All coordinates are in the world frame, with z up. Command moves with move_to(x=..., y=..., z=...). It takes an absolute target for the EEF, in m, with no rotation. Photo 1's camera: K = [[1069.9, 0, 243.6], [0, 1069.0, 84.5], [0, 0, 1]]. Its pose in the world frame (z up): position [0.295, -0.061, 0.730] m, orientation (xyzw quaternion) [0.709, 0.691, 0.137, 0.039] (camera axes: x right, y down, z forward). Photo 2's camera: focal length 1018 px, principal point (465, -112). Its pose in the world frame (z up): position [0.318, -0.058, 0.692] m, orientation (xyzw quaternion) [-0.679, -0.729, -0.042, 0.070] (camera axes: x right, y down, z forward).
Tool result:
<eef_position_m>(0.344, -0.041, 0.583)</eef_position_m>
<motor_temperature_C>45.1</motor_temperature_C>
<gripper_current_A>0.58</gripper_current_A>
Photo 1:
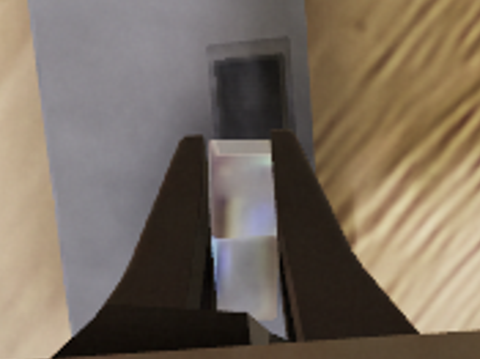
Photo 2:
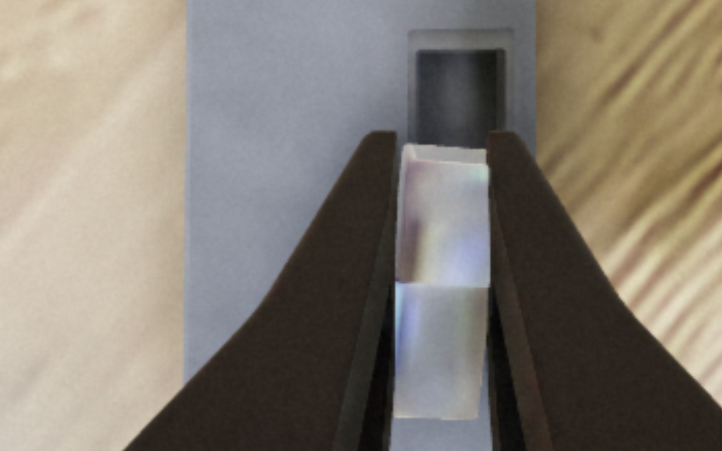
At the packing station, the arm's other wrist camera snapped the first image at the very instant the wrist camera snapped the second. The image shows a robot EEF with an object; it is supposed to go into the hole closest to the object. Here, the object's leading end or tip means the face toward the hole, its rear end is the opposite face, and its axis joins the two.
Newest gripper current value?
0.58 A
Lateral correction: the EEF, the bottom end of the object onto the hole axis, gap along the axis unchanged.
move_to(x=0.336, y=-0.036, z=0.583)
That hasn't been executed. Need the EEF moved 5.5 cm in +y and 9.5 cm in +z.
move_to(x=0.344, y=0.014, z=0.678)
